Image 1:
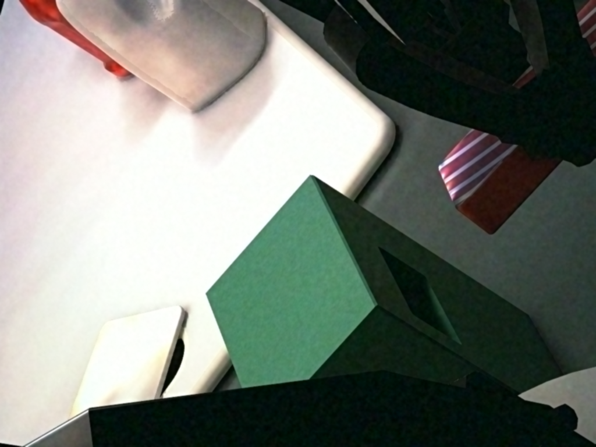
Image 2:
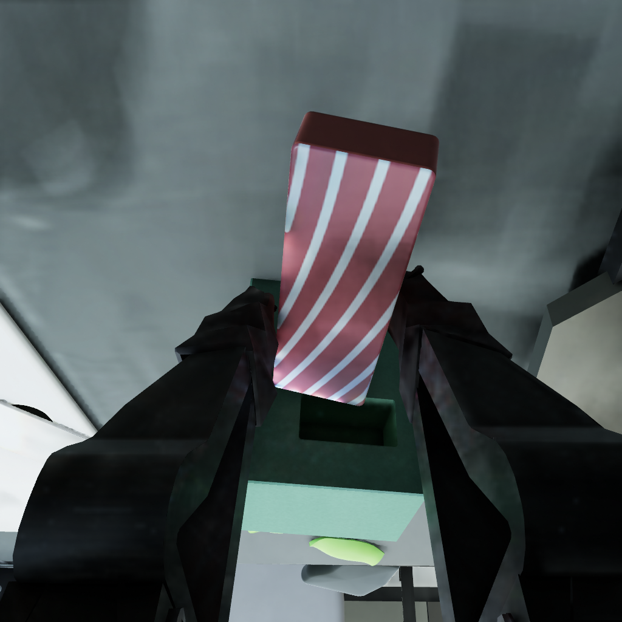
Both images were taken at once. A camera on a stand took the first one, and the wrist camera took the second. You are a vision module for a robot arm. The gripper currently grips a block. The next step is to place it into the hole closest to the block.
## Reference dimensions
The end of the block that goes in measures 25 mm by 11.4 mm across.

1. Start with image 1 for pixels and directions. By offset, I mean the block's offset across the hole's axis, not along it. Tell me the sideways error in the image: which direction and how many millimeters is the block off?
Left, 7.0 mm
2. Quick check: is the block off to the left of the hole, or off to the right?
It's off to the left.
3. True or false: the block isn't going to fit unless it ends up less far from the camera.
True
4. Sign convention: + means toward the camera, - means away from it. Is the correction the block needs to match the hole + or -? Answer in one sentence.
The correction is +.
